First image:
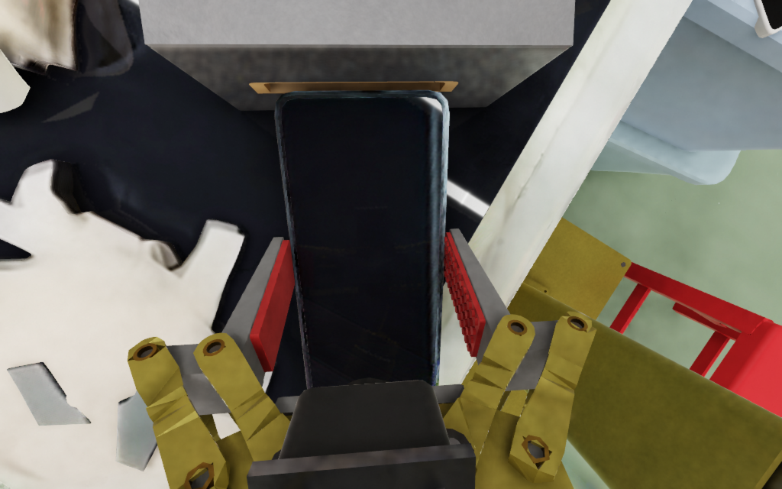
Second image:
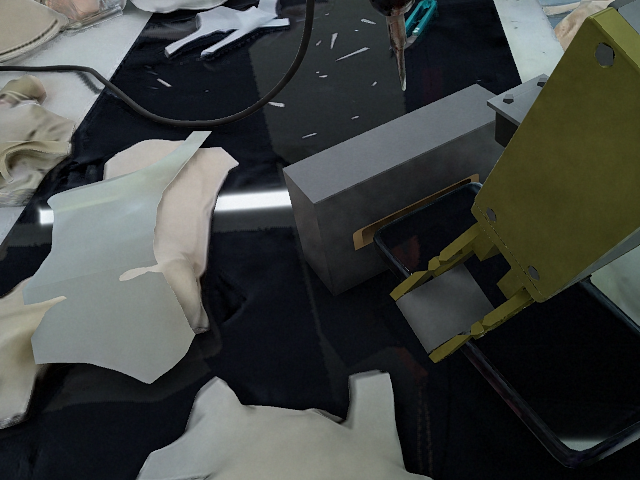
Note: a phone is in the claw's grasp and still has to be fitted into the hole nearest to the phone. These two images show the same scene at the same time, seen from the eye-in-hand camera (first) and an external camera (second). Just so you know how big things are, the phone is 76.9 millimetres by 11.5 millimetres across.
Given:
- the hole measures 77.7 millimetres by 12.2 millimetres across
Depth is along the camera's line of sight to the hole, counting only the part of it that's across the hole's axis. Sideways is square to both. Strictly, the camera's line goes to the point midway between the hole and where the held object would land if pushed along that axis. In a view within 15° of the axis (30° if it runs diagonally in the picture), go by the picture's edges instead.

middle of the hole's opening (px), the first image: [356, 87]
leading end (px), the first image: [362, 91]
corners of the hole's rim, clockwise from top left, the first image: [262, 83], [446, 81], [439, 91], [270, 92]
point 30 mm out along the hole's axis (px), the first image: [360, 157]
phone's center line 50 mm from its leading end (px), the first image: [366, 204]
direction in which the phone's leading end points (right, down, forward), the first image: [-0.03, -0.97, -0.24]
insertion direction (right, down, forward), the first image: [-0.04, -0.99, -0.16]
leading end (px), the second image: [422, 210]
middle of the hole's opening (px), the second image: [418, 210]
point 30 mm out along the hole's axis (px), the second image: [448, 237]
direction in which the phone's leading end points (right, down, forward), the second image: [-0.47, -0.61, 0.64]
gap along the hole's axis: 2 mm
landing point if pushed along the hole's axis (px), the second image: [421, 208]
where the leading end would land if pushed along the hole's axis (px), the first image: [361, 87]
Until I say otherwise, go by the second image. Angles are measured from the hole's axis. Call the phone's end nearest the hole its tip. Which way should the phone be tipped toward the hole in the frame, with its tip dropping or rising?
dropping
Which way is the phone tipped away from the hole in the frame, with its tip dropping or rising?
rising
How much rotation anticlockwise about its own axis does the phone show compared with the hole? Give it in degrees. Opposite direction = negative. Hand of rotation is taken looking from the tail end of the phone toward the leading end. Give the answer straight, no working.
2
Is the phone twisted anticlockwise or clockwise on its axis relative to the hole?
anticlockwise
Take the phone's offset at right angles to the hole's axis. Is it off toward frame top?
Yes
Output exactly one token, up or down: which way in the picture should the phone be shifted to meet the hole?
down
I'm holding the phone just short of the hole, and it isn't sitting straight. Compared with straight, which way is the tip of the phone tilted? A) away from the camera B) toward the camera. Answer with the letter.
B
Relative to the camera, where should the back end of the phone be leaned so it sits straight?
Toward the camera
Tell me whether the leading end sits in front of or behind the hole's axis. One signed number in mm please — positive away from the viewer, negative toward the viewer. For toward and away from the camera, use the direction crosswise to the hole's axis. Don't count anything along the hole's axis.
1
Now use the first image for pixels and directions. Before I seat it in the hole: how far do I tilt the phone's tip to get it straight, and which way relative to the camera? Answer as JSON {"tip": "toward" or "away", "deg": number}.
{"tip": "away", "deg": 5}
